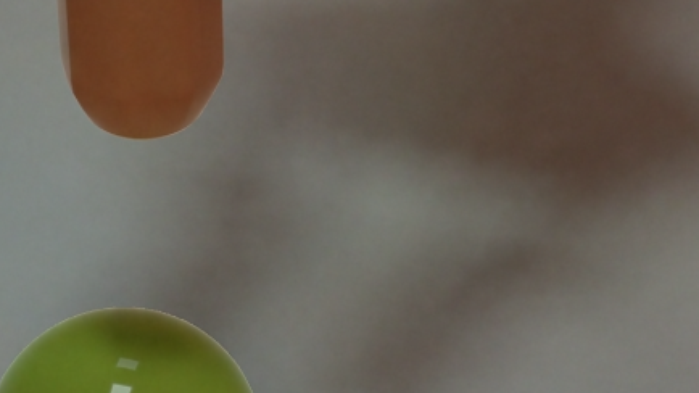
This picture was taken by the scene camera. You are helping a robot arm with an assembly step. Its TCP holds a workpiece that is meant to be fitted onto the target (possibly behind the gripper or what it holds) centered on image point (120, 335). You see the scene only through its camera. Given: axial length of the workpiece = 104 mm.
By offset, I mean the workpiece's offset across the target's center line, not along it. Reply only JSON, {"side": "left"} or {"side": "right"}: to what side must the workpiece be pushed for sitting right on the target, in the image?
{"side": "left"}
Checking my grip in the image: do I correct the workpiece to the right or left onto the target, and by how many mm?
Left, 4.1 mm
